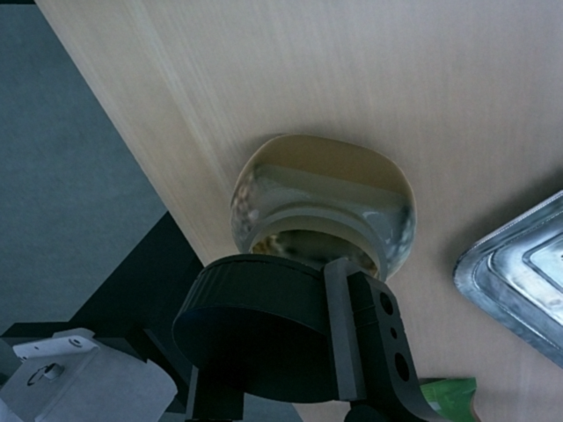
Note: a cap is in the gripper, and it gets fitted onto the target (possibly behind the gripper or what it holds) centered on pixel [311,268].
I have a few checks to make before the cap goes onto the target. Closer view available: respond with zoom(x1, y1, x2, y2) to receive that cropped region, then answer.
zoom(200, 102, 520, 422)
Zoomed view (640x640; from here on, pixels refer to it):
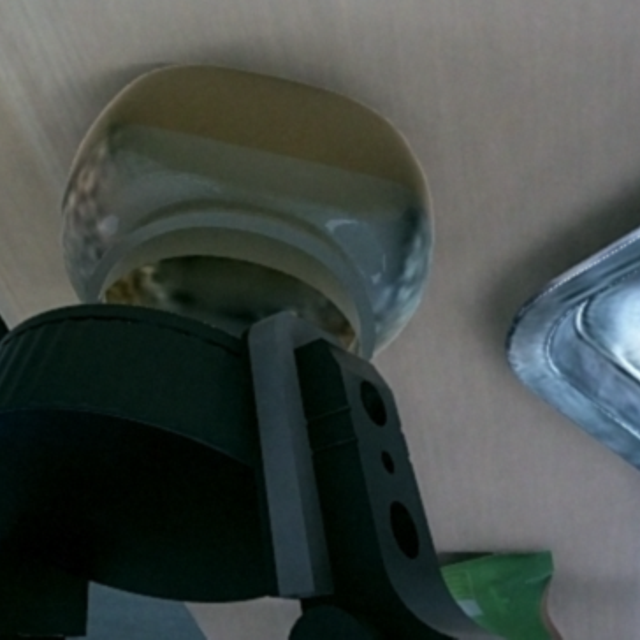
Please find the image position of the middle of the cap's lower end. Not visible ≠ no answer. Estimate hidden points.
(149, 419)
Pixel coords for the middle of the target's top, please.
(224, 332)
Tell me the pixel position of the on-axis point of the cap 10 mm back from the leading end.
(136, 467)
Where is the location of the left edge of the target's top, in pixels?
(84, 302)
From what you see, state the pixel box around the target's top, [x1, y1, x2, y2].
[85, 211, 376, 425]
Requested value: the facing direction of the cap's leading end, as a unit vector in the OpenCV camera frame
[0.21, -0.62, 0.76]
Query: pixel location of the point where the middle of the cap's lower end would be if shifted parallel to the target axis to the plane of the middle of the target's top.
(169, 336)
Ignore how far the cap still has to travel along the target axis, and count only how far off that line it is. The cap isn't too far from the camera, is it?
Yes, it is.
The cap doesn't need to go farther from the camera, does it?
No, it doesn't.
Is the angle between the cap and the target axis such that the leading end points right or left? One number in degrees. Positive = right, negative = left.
+1
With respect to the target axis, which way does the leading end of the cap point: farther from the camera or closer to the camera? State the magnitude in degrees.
5 degrees closer
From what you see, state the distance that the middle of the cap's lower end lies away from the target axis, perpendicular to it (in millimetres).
12.4
